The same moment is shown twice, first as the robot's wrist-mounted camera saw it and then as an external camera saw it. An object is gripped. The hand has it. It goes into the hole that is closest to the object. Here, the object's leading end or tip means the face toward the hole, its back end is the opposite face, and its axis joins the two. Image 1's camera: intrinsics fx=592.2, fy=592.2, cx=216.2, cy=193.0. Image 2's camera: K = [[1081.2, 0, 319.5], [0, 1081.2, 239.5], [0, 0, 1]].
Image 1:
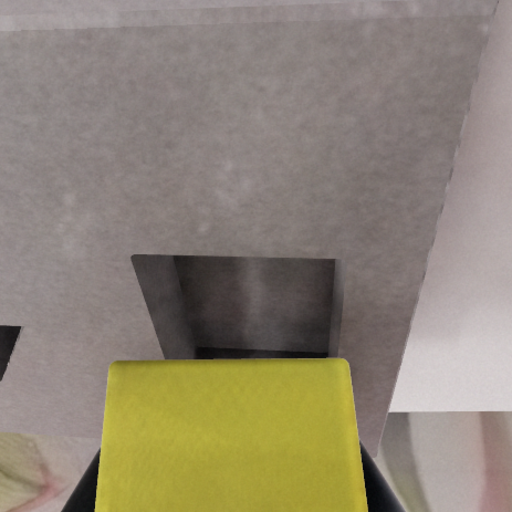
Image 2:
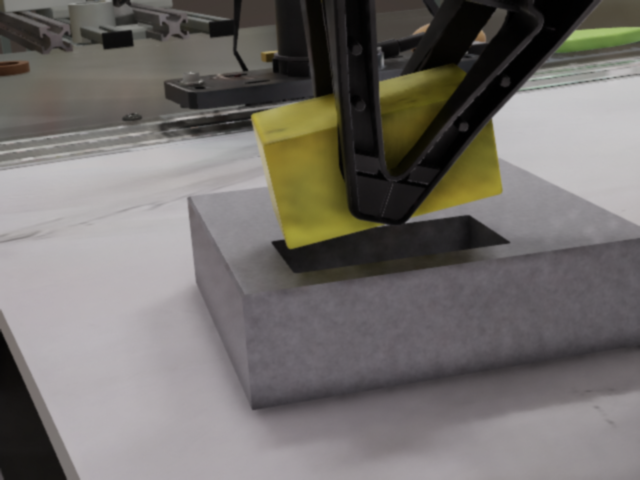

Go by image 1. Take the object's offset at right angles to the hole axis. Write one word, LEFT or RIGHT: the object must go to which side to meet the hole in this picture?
RIGHT
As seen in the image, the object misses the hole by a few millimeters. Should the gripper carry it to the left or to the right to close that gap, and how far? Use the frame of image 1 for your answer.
To the right, 2.4 mm
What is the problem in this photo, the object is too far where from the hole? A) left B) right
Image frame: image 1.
A
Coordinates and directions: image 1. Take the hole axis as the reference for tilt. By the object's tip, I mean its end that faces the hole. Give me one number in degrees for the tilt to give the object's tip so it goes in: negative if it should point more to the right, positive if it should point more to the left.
-6°
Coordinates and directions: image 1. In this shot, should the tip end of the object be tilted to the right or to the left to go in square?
It should be tilted to the right.
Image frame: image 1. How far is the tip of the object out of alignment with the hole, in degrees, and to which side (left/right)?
6 degrees, left
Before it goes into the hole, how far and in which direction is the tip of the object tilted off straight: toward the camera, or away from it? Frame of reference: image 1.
9° toward the camera
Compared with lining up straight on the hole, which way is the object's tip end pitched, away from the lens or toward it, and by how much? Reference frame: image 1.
Toward the lens, 9°
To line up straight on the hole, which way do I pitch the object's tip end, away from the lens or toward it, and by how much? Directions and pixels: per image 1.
Away from the lens, 9°
